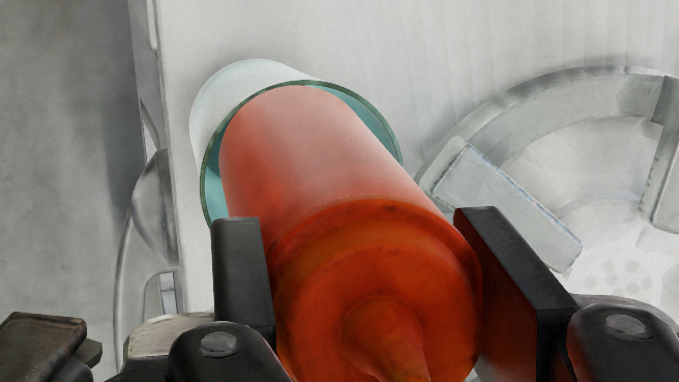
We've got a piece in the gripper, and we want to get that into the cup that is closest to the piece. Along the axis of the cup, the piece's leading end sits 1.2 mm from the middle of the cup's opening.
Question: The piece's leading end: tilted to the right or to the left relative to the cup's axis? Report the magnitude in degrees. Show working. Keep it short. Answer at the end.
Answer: Leading end at (294, 158)
50 mm back along its center line: (331, 234)
If it were straight, that would be at (348, 224)
The difference has a component of 16.7 px to the left
At about 5.53 px/mm, that's 16.7 / 5.53 = 3.0 mm
Its rear end leans asin(3.0 / 50) = 3° that way, so its leading end points to the right
Answer: 3° right
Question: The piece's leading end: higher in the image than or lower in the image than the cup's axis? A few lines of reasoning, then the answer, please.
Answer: Leading end at (294, 158), cup at (303, 183)
Gap along the axis ≈ 1.2 mm
Pushed straight in, it lands at (293, 157)
Its miss has a component of 26.2 px toward the top of the picture
Scale that way ≈ 4.33 px/mm
Offset = 26.2 / 4.33 = 6.1 mm
Answer: higher
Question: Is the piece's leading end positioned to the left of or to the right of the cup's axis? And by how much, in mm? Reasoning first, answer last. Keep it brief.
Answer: Leading end at (294, 158), cup at (303, 183)
Gap along the axis ≈ 1.2 mm
Pushed straight in, it lands at (293, 157)
Its miss has a component of 10.5 px to the left
Scale that way ≈ 4.36 px/mm
Offset = 10.5 / 4.36 = 2.4 mm
Answer: 2.4 mm left
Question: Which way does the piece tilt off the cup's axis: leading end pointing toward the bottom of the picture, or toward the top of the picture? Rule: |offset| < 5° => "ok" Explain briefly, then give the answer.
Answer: Leading end at (294, 158)
50 mm back along its center line: (331, 234)
If it were straight, that would be at (348, 224)
The difference has a component of 10.5 px toward the bottom of the picture
At about 5.47 px/mm, that's 10.5 / 5.47 = 1.9 mm
Its rear end leans asin(1.9 / 50) = 2° that way, so its leading end points toward the top of the picture
Answer: ok
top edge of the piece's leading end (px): (295, 84)
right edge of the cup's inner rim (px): (400, 181)
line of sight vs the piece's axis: 17°
